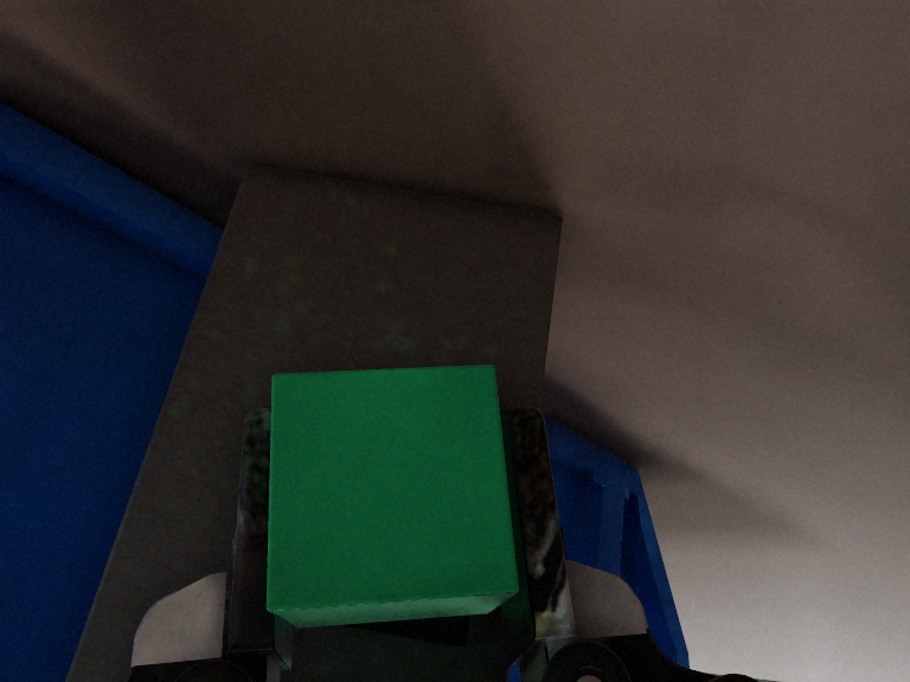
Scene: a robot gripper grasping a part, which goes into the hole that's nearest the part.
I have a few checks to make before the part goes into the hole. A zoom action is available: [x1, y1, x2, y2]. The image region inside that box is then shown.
[160, 322, 520, 682]
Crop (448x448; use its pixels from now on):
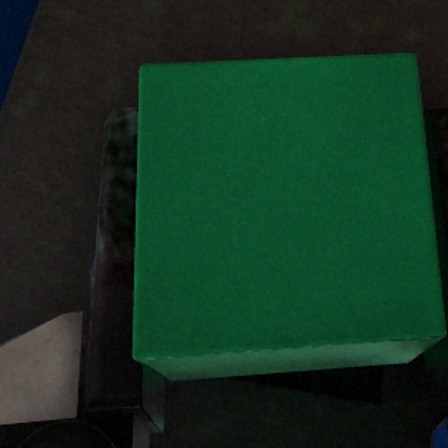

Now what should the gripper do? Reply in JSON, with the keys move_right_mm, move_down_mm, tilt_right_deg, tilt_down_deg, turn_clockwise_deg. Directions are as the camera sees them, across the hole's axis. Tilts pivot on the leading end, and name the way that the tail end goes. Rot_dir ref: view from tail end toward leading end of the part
{"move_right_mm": -0.3, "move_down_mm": -0.1, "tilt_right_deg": -1, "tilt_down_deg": 0, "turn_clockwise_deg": 14}

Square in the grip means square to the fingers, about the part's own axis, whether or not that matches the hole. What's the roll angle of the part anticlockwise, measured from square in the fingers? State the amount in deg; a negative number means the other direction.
1
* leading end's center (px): (286, 250)
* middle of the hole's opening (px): (285, 258)
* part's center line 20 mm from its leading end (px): (286, 221)
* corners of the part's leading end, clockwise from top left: (171, 146), (389, 135), (410, 363), (168, 381)
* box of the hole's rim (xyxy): [137, 127, 418, 405]
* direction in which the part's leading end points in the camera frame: [-0.08, 0.42, 0.91]

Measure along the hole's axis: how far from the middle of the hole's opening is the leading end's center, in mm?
Unclear when looking along the axis: probably 0 to 16 mm. A look from the side would help.
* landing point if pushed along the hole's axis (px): (287, 258)
